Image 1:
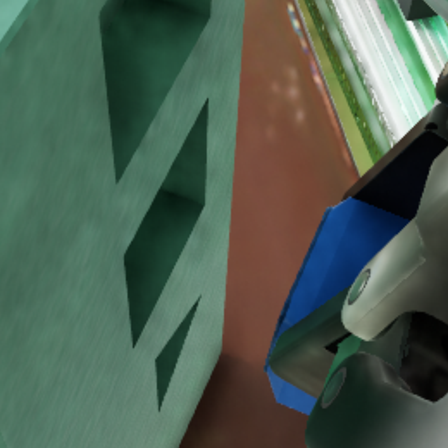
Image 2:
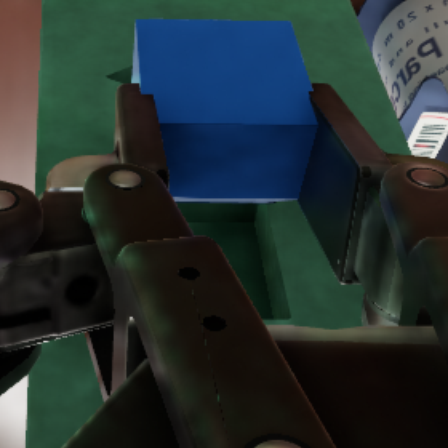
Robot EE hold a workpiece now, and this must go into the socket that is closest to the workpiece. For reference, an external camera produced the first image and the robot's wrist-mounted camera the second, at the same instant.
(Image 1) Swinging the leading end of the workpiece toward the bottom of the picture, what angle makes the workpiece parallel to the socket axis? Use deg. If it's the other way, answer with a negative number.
2.1
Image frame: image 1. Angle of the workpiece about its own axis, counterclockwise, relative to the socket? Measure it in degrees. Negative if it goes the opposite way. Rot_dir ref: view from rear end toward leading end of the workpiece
-1.1
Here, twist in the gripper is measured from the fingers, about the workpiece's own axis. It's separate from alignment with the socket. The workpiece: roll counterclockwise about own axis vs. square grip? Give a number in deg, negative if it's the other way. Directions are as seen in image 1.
-1.3
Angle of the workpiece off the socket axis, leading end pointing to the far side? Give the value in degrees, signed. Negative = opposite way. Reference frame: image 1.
-2.5
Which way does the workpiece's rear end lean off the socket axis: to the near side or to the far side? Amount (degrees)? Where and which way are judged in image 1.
far side, 2.5°
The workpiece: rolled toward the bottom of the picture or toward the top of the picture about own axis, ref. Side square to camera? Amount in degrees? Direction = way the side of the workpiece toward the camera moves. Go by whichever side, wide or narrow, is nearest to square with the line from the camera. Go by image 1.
up, 29.3°
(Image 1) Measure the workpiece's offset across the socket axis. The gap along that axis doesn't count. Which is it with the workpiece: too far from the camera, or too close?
Too far from the camera, 3 mm.
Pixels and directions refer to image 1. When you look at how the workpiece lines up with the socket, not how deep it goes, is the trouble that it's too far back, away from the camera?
Yes
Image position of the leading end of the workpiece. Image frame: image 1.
(294, 289)
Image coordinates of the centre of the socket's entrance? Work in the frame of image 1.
(169, 227)
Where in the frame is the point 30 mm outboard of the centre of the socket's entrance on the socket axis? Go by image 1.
(317, 281)
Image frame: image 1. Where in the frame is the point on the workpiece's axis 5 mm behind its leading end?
(319, 299)
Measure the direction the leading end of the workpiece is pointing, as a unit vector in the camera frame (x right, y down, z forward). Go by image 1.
[-0.92, -0.38, 0.06]
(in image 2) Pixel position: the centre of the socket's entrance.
(194, 248)
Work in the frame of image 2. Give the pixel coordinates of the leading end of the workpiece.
(209, 157)
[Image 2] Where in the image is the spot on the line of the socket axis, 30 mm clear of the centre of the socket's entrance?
(207, 157)
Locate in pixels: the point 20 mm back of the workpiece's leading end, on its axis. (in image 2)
(220, 82)
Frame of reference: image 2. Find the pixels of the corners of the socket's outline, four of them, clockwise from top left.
(109, 186), (262, 184), (291, 319), (115, 321)
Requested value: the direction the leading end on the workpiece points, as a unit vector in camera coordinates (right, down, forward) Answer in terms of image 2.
[-0.01, 0.78, 0.62]
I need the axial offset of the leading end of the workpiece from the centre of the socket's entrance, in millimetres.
26 mm
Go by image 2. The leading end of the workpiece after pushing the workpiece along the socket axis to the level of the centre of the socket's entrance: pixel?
(198, 235)
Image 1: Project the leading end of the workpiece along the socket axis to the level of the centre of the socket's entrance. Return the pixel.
(167, 242)
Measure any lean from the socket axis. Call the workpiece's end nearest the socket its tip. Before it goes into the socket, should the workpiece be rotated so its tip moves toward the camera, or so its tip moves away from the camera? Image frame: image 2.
It should be rotated so its tip moves away from the camera.
